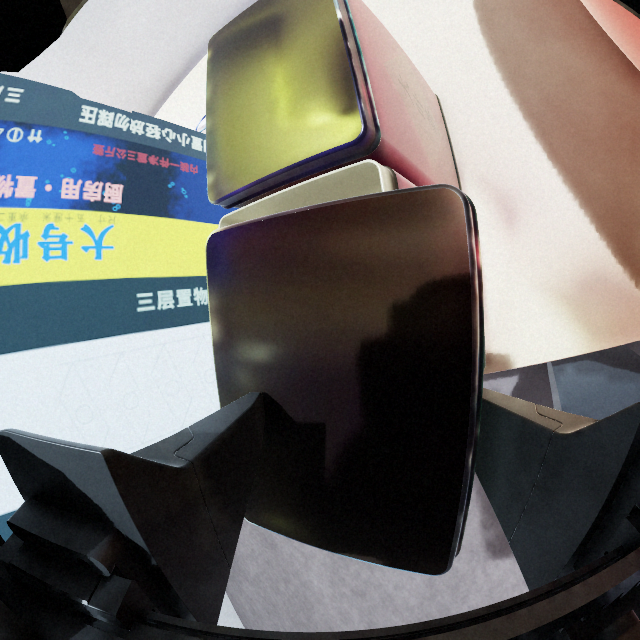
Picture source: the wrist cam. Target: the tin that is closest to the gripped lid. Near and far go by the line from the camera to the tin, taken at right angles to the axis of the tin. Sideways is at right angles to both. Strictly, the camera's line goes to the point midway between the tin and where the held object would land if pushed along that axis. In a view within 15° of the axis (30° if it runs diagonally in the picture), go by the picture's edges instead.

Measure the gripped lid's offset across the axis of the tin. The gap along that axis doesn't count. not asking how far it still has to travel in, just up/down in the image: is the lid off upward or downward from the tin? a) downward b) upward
a

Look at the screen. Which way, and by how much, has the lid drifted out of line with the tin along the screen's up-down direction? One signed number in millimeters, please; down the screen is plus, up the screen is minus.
+26.3 mm

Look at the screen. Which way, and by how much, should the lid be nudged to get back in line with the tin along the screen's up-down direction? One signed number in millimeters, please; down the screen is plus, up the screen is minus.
-26.3 mm

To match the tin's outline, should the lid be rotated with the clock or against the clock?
against

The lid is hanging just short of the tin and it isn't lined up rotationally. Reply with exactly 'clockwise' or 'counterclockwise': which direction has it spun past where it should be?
clockwise

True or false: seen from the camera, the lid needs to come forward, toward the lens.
False

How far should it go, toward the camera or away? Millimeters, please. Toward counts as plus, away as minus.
-17.0 mm

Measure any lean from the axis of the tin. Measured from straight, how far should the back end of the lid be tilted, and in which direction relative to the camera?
6.8°, away from the camera

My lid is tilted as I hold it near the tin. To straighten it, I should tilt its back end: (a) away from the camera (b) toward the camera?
a
